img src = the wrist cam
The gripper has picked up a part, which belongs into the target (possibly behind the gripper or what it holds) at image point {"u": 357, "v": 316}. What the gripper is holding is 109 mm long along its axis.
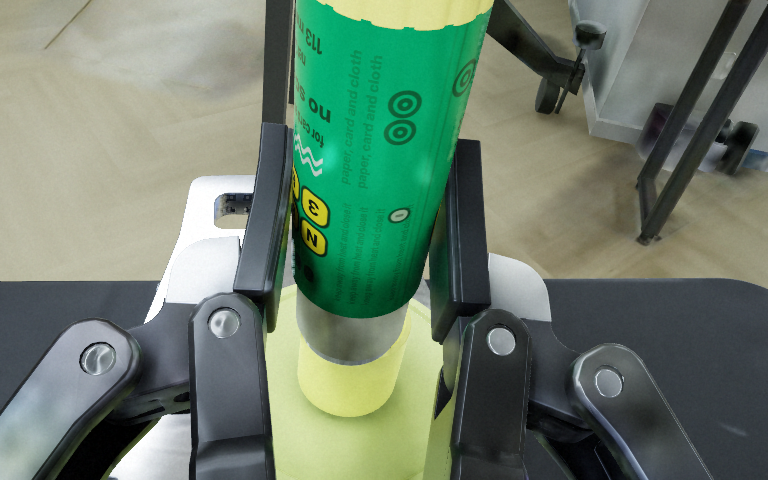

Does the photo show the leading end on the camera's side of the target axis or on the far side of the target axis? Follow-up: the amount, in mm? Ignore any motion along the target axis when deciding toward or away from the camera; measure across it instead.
Camera's side, 13.6 mm
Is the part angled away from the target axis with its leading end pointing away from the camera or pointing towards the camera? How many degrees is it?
Away, 6°
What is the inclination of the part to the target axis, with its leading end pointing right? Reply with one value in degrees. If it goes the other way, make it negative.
1
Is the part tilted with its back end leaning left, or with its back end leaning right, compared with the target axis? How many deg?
Left, 1°
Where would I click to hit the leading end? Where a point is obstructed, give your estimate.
(349,324)
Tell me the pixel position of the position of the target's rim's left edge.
(309,307)
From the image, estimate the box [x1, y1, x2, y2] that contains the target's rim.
[308, 280, 406, 356]
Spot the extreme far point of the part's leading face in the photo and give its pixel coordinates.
(356,286)
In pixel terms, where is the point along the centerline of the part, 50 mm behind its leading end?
(368,184)
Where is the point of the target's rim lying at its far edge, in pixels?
(363,281)
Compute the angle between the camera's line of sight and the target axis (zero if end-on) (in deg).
40°
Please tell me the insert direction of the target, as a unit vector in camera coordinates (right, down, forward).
[-0.15, 0.72, 0.68]
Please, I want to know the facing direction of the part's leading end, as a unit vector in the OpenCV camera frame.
[-0.12, 0.65, 0.75]
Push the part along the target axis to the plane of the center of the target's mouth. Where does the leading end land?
(343,353)
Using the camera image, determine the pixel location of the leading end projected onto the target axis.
(363,287)
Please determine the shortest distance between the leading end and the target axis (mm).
13.8 mm
